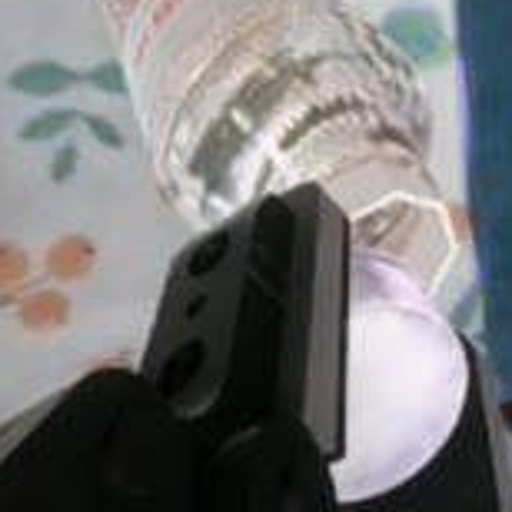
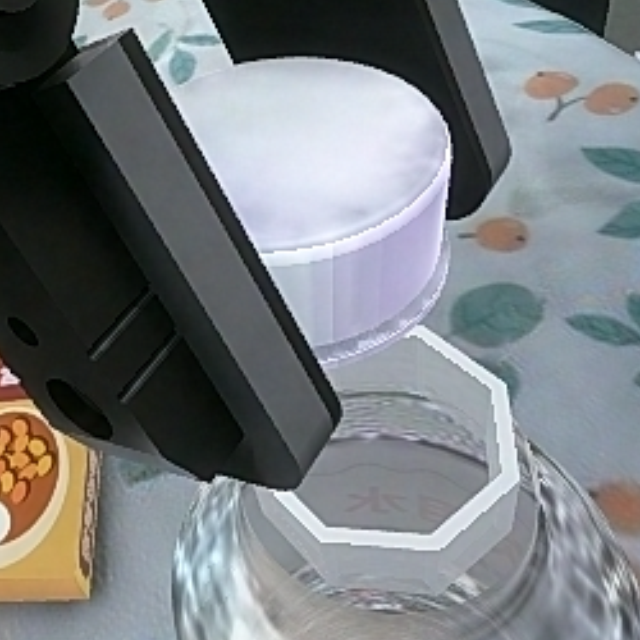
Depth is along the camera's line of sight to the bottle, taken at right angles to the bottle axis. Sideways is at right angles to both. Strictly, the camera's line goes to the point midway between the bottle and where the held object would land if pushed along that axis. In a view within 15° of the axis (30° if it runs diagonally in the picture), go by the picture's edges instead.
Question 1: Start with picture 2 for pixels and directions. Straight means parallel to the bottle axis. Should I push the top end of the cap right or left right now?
Left
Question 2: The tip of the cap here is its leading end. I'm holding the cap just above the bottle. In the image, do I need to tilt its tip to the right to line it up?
Yes
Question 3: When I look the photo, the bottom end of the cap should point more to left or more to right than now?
right
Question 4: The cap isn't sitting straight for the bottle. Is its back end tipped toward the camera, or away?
Away
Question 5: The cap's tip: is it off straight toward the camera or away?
Toward, by 4.8°.
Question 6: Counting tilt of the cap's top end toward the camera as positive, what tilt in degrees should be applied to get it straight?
4.8°
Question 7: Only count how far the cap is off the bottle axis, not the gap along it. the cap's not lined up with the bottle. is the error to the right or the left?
to the left
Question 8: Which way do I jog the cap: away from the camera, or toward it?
toward
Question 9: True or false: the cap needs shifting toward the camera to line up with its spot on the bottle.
True
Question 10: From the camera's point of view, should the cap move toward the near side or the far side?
Toward the near side.
